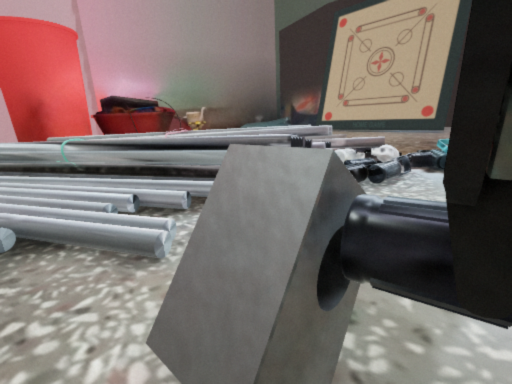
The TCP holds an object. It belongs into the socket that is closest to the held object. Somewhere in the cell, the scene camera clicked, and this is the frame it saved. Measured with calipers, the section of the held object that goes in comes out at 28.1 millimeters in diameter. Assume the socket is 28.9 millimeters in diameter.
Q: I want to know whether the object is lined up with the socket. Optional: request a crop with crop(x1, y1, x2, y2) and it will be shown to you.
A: crop(220, 120, 460, 360)
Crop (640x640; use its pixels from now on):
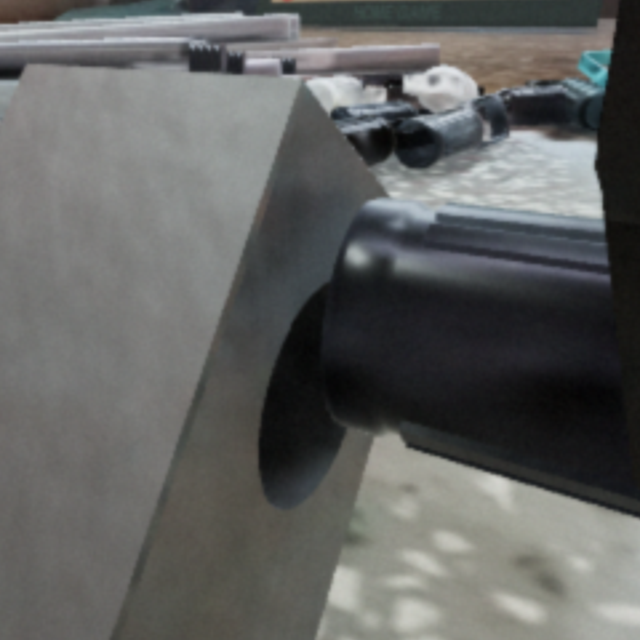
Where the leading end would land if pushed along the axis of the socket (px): (335, 302)
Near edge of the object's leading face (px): (326, 291)
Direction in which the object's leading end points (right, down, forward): [-0.79, -0.11, 0.60]
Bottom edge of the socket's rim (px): (286, 510)
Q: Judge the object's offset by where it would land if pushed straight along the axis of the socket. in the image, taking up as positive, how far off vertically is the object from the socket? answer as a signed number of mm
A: +11.3 mm
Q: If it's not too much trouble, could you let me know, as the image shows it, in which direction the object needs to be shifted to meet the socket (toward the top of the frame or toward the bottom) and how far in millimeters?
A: Toward the bottom of the frame, 11.3 mm
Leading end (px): (361, 309)
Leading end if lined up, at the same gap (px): (343, 402)
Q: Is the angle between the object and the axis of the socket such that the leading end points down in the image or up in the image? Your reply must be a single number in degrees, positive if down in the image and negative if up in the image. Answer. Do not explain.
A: 3.7
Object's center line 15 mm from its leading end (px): (502, 339)
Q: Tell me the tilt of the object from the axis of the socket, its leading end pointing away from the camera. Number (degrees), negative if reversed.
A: -3.9
